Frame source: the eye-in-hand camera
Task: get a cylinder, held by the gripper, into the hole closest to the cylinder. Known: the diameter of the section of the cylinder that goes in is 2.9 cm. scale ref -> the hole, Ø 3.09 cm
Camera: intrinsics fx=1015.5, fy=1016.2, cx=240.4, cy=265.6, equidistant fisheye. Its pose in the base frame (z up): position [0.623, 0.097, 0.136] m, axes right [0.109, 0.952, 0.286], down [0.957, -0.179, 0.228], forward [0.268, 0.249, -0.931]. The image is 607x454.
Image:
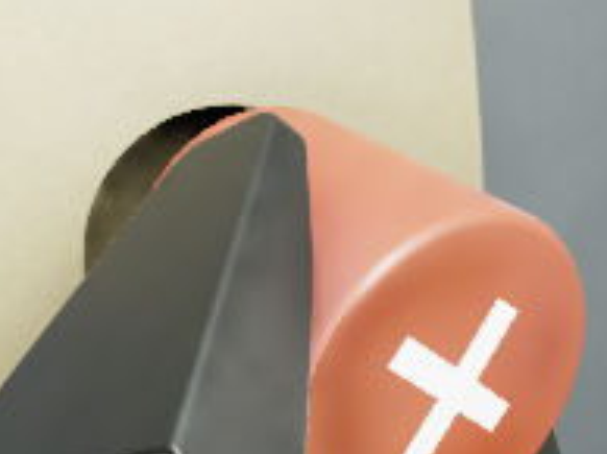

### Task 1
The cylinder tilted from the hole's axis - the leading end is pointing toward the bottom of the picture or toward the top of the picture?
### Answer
Up
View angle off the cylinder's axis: 37°
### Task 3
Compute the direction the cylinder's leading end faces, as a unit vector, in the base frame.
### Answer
[-0.18, -0.19, -0.97]
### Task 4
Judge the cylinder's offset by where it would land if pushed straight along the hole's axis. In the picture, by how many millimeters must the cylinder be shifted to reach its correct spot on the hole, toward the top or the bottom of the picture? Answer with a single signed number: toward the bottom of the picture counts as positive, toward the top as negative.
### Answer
+1.8 mm
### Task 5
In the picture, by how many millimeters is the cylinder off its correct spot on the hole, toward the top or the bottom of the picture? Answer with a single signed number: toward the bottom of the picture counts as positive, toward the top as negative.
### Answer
-1.8 mm
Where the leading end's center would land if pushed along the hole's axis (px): (243, 234)
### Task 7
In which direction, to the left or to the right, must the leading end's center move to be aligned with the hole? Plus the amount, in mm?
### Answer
Left, 1.6 mm
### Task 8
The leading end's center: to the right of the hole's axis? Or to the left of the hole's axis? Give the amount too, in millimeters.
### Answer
Right, 1.6 mm
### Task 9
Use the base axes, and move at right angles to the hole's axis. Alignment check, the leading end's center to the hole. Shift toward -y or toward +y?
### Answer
-y
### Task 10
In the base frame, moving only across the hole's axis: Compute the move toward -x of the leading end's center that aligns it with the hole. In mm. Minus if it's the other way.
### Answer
-1.6
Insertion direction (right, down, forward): [-0.29, -0.23, 0.93]
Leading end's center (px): (258, 245)
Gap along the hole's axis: 5.3 mm
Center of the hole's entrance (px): (228, 252)
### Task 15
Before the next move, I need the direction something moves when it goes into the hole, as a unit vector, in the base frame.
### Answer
[0.00, 0.00, -1.00]
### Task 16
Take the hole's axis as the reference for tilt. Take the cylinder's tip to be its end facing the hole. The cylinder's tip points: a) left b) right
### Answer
a
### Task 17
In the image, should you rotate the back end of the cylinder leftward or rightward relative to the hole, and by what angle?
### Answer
Leftward, 12°
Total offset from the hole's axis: 2.4 mm
